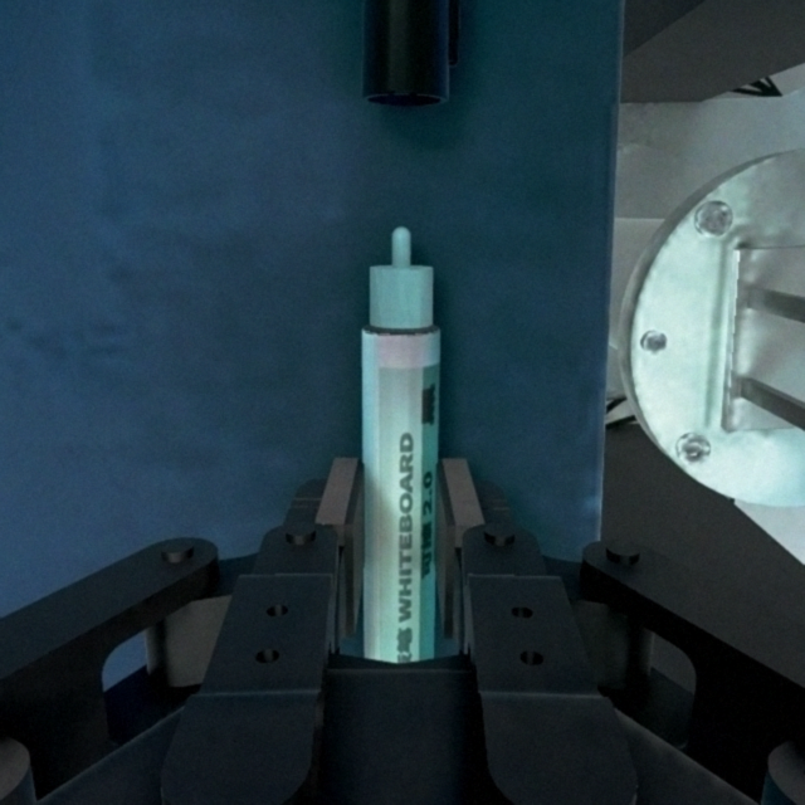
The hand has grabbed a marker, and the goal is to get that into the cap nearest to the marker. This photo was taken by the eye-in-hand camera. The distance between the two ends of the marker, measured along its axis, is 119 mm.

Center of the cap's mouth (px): [404, 100]
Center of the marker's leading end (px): [401, 226]
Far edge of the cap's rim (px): [404, 105]
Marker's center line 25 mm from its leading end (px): [401, 352]
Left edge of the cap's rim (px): [367, 99]
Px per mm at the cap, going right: 5.4
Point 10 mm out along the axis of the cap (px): [404, 156]
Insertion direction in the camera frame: [0.01, -0.97, -0.25]
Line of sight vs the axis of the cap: 82 deg
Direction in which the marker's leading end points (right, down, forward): [0.00, -0.97, -0.25]
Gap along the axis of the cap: 23 mm
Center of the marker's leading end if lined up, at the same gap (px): [403, 226]
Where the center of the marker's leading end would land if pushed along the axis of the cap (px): [402, 101]

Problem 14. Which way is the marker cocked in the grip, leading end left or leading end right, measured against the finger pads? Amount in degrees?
0 deg

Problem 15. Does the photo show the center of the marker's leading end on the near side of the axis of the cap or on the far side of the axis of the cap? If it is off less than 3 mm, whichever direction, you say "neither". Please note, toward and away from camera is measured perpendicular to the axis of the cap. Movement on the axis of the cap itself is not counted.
neither

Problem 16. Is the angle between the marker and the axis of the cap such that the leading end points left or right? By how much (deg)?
0 deg
